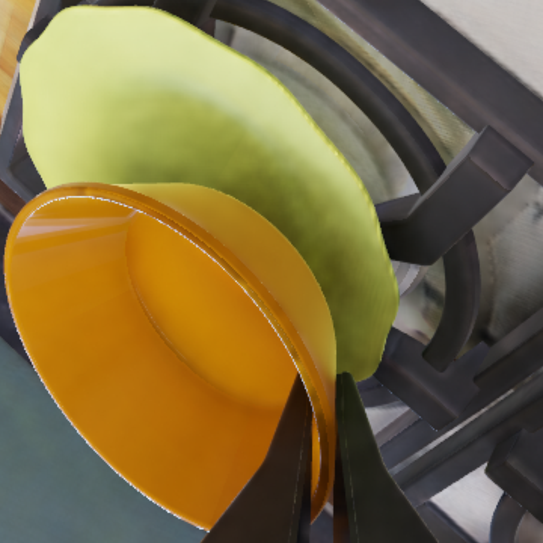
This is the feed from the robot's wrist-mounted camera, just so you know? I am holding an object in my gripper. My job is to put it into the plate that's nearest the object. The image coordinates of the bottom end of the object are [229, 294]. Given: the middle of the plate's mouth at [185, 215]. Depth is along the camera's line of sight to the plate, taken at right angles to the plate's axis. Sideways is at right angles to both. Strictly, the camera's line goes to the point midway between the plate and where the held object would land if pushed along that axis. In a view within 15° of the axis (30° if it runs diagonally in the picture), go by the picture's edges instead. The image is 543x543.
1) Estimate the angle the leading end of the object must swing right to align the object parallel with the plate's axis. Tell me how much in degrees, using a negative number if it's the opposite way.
-3
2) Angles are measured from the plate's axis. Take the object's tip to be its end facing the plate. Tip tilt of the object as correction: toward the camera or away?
As correction, the tip should be tilted 4° toward the camera.
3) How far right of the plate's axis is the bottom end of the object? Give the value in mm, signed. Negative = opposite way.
18.2
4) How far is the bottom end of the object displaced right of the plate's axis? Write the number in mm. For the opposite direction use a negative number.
18.2
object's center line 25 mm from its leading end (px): [155, 365]
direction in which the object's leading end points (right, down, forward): [0.59, -0.45, 0.67]
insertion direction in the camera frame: [0.59, -0.52, 0.62]
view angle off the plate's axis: 56°
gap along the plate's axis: 6.3 mm
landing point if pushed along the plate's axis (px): [246, 275]
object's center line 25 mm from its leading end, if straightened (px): [156, 373]
